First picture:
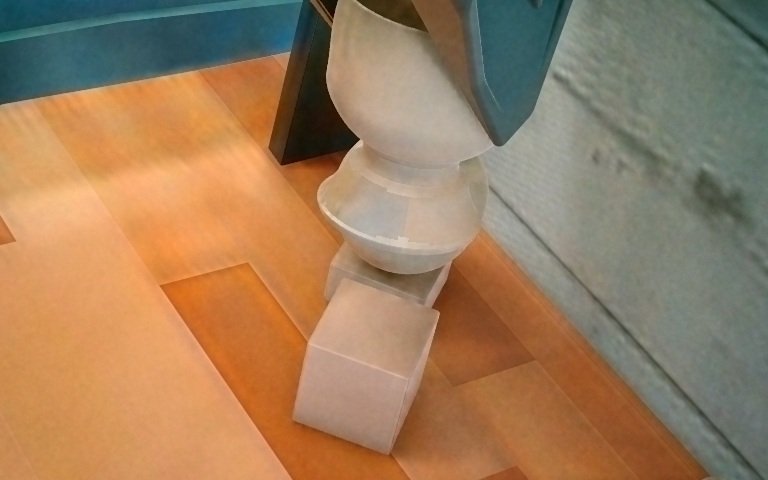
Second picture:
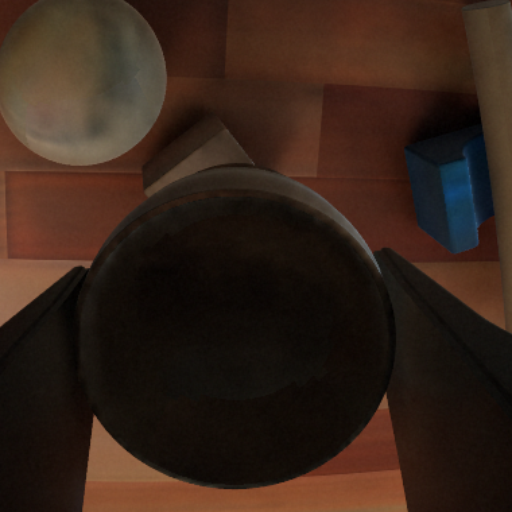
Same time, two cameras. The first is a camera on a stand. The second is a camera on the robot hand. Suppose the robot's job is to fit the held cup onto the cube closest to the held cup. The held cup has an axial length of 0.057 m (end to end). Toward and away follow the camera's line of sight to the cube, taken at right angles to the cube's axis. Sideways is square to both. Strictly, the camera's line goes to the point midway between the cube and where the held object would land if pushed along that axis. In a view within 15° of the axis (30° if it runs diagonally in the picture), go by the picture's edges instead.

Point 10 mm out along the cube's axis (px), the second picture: [220, 211]
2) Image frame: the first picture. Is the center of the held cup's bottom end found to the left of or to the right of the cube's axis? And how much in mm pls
1.0 mm left
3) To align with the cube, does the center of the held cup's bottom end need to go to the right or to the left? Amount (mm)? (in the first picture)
1.0 mm right
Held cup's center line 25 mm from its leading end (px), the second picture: [236, 287]
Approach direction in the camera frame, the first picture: [-0.18, 0.75, 0.63]
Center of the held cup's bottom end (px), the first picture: [398, 214]
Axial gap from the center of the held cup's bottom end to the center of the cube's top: 39.1 mm
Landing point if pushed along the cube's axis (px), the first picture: [370, 327]
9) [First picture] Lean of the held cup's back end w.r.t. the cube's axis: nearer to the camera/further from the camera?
Further
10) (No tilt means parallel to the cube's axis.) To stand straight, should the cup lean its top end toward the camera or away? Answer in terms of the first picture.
toward
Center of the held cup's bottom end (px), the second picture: [237, 255]
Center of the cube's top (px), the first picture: [375, 326]
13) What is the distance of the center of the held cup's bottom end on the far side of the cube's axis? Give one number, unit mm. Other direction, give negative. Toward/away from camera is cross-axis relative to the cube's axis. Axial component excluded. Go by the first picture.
-1.1
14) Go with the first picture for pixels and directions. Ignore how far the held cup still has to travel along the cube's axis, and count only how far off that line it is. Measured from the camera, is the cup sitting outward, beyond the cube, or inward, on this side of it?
Inward
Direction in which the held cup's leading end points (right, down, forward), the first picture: [-0.18, 0.86, 0.47]
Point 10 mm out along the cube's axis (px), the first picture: [381, 298]
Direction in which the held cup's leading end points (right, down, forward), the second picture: [0.07, -0.17, 0.98]
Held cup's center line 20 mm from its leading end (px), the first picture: [413, 143]
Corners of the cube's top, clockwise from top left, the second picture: [142, 190], [226, 127], [287, 210], [206, 269]
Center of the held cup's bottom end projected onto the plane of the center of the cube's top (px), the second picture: [216, 205]
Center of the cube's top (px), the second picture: [216, 200]
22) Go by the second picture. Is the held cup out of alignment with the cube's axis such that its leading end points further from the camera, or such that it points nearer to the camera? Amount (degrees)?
9° further
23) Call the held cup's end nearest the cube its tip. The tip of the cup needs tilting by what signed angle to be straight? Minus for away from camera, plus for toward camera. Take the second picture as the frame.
+9°
